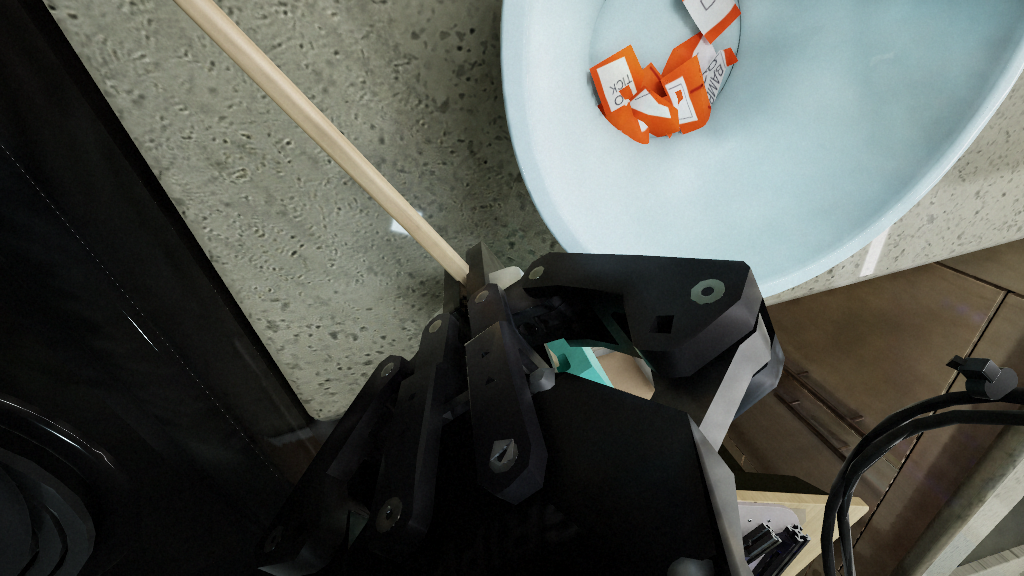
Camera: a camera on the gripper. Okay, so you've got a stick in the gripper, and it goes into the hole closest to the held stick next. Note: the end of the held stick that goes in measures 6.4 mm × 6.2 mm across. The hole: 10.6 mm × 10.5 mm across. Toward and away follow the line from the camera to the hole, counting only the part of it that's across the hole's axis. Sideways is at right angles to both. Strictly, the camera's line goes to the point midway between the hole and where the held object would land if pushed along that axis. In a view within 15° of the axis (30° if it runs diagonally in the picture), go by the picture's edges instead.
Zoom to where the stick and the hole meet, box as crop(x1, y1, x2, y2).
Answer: crop(510, 330, 610, 430)
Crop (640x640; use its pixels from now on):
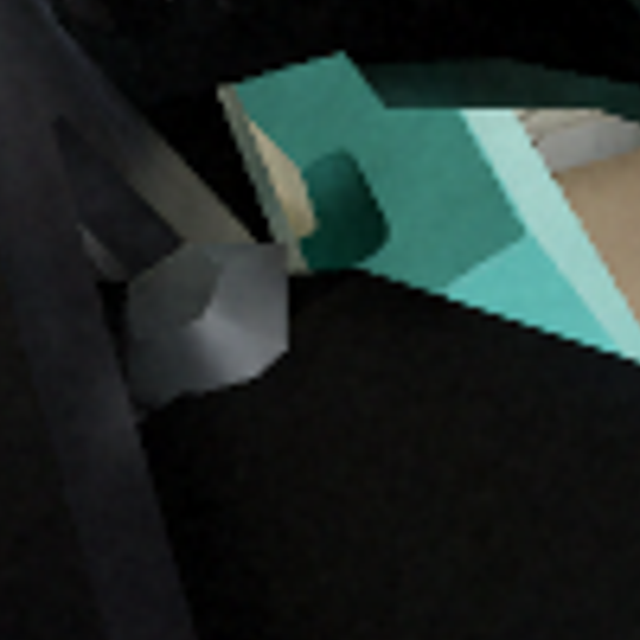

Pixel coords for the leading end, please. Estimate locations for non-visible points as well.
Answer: [274, 220]

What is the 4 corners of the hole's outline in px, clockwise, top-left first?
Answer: [224, 219], [347, 141], [396, 240], [266, 322]

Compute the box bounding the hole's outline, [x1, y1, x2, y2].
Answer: [224, 141, 396, 322]

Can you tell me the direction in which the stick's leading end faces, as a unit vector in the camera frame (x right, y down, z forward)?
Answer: [0.57, 0.63, 0.53]

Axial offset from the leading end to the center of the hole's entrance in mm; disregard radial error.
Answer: 0.8 mm

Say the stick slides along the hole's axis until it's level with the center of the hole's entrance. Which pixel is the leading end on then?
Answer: [279, 226]

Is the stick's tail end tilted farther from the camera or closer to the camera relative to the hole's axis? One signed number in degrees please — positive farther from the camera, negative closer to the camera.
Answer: -1

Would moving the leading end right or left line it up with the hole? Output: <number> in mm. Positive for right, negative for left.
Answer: 1.4

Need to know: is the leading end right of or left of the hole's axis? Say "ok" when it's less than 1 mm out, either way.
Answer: Left

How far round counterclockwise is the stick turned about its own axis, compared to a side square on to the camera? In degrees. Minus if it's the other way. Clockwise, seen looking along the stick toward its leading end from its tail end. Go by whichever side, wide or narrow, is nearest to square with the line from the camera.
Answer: -21

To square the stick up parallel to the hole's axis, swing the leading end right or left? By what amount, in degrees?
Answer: Left, 3 deg

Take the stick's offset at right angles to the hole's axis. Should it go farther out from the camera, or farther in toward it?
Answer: Farther in toward the camera, 2.0 mm.

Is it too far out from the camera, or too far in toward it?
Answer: Too far out from the camera, 2.0 mm.
